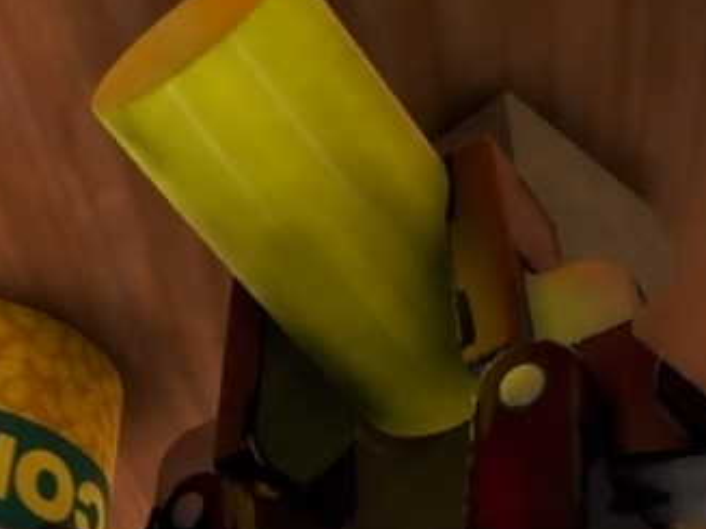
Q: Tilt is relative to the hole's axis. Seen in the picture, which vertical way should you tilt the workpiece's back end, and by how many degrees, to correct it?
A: Down, 17°
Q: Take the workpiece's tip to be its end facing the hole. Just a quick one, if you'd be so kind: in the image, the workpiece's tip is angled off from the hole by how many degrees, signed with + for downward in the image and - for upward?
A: +17°
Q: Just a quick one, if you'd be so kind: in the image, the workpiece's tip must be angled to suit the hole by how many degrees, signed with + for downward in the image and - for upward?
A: -17°
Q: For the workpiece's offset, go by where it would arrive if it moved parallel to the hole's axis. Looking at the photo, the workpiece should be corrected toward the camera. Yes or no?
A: No
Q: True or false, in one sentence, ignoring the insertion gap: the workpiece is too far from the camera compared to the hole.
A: False, it is not too far from the camera.
